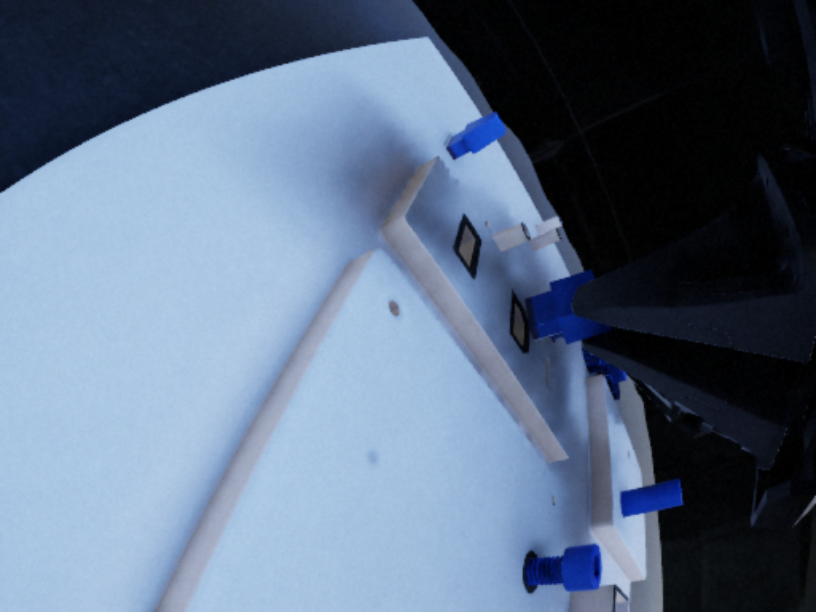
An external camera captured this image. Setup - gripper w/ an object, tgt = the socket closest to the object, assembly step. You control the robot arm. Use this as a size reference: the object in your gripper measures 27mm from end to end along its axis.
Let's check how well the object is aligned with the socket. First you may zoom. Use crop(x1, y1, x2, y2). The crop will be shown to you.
crop(450, 250, 610, 410)
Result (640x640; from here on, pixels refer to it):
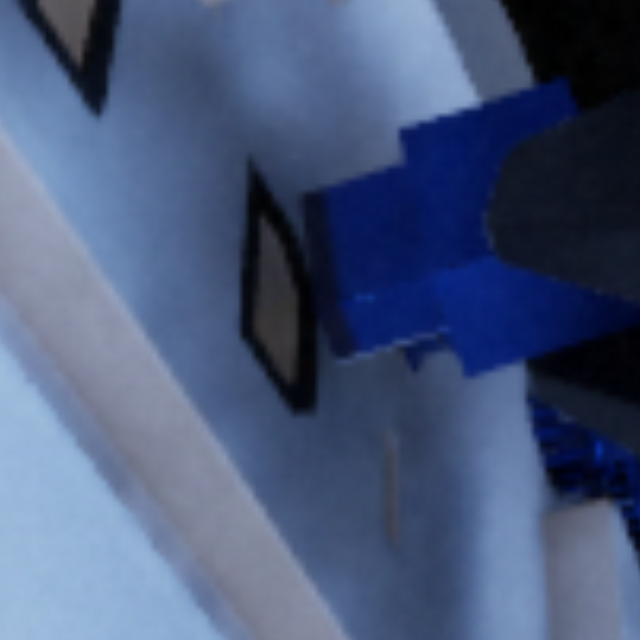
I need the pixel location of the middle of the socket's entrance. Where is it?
(282, 298)
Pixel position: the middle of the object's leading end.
(320, 284)
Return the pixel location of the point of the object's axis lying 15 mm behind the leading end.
(480, 234)
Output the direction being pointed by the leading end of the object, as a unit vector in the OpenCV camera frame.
[-0.87, 0.29, 0.39]
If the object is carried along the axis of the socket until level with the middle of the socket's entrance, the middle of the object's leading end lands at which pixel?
(281, 297)
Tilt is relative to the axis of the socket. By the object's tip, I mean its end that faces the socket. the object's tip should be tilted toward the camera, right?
no
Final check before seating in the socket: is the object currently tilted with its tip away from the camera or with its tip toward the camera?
It is tilted with its tip 9° toward the camera.
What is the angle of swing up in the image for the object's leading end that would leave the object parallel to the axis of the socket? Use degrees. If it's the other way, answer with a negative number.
-2
